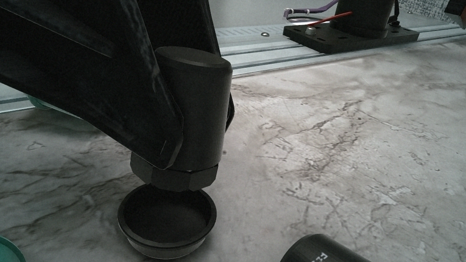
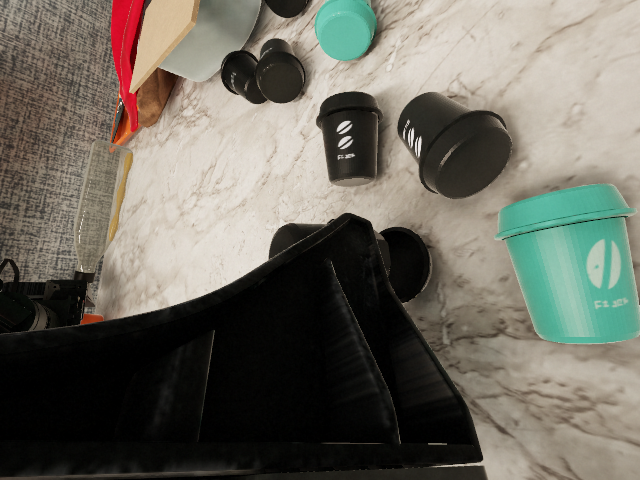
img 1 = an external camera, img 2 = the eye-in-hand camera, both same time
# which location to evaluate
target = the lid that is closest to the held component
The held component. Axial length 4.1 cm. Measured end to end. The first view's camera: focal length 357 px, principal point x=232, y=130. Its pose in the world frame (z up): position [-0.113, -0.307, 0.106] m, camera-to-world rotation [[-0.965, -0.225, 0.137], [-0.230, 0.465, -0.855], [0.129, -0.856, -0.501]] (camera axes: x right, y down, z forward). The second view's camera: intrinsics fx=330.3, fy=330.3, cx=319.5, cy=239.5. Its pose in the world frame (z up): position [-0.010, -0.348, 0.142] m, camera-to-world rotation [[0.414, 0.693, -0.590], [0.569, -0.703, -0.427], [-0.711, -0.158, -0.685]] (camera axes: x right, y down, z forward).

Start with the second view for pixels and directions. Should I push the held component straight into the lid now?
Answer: No. Swing the held component's tail end 5.1° toward the top of the picture and 7.9° toward the viewer, pivoting on its leading end. Shift the held component 1.1 mm toward the top of the picture and 1.9 mm toward the viewer. Then push it straight in.
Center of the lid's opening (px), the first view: x=168, y=209
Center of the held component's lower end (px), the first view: x=174, y=168
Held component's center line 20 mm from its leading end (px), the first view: x=183, y=116
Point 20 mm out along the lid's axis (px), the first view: x=170, y=166
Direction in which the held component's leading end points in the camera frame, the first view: [-0.21, 0.91, 0.37]
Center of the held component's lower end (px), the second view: x=364, y=262
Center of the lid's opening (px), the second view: x=392, y=264
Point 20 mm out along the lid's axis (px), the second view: x=365, y=259
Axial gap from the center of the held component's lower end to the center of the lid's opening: 17.9 mm
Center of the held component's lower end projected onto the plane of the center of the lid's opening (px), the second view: x=388, y=266
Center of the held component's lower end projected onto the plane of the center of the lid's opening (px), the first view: x=172, y=206
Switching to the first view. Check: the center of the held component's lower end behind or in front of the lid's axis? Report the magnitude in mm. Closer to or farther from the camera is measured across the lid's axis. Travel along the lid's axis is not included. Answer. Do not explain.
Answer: 1.6 mm behind
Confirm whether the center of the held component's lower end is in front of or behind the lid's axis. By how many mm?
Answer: 1.6 mm behind
